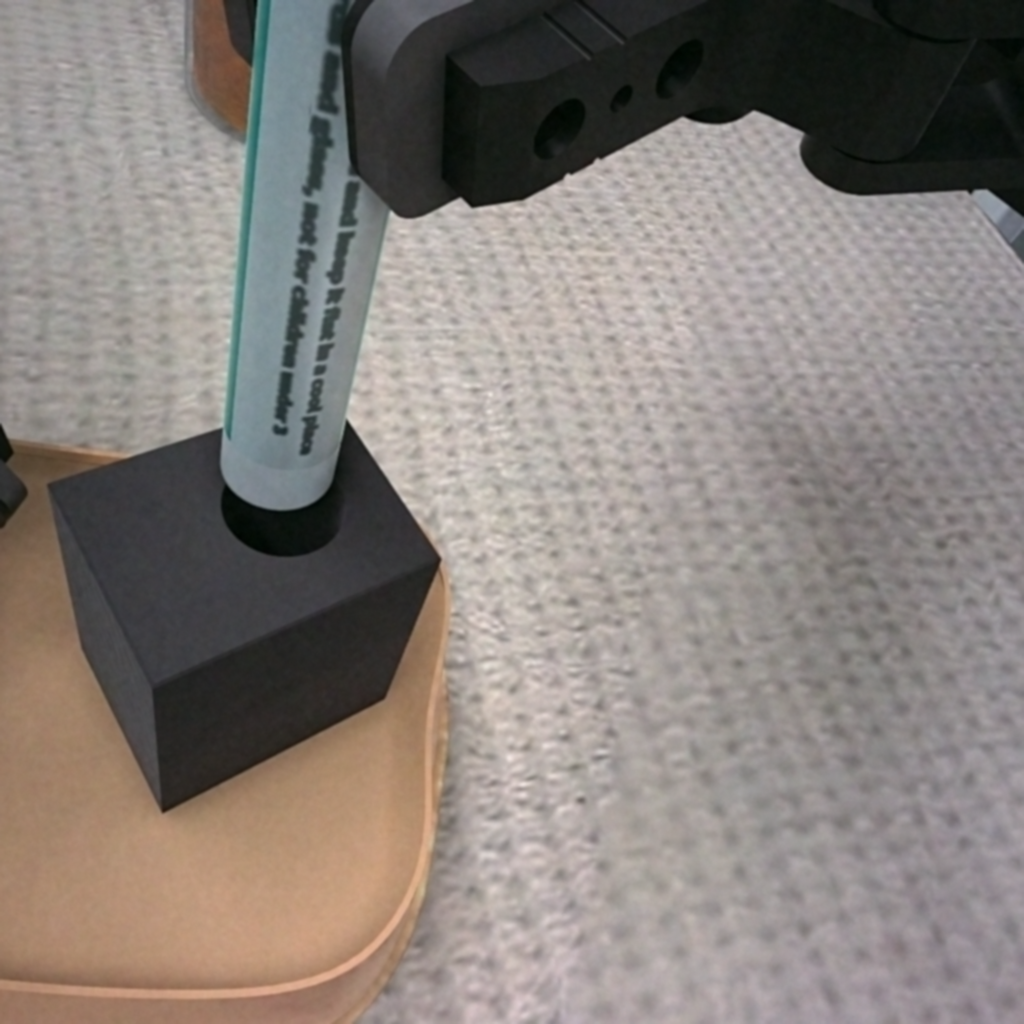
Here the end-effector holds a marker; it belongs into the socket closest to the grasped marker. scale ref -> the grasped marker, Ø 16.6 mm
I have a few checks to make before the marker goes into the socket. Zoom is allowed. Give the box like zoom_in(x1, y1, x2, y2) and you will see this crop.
zoom_in(0, 90, 630, 720)
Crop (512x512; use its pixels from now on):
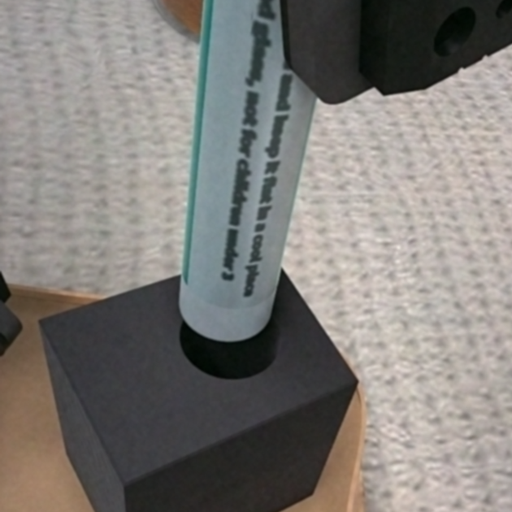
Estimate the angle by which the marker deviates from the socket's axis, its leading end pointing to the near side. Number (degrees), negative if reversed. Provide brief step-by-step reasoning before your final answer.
Leading end at [225, 306]
50 mm back along its center line: [259, 79]
If it were straight, that would be at [252, 89]
The difference has a component of 11.7 px to the far side
At about 4.76 px/mm, that's 11.7 / 4.76 = 2.5 mm
Its rear end leans asin(2.5 / 50) = 3° that way, so its leading end points to the near side
Answer: 3
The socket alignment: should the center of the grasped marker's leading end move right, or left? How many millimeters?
1.7 mm right
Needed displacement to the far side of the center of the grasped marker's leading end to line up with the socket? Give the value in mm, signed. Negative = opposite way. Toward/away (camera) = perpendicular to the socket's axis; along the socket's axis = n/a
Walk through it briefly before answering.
Leading end at [225, 306], socket at [231, 336]
Gap along the axis ≈ 0.8 mm
Pushed straight in, it lands at [225, 309]
Its miss has a component of 26.9 px to the far side
Scale that way ≈ 4.44 px/mm
Offset = 26.9 / 4.44 = 6.1 mm
Answer: -6.1
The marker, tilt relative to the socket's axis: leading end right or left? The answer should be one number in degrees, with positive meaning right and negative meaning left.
-1
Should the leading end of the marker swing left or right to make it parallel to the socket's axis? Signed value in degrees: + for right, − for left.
1
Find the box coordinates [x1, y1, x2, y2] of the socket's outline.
[179, 297, 281, 379]
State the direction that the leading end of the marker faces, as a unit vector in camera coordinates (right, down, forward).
[-0.28, 0.59, 0.76]
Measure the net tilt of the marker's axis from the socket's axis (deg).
3
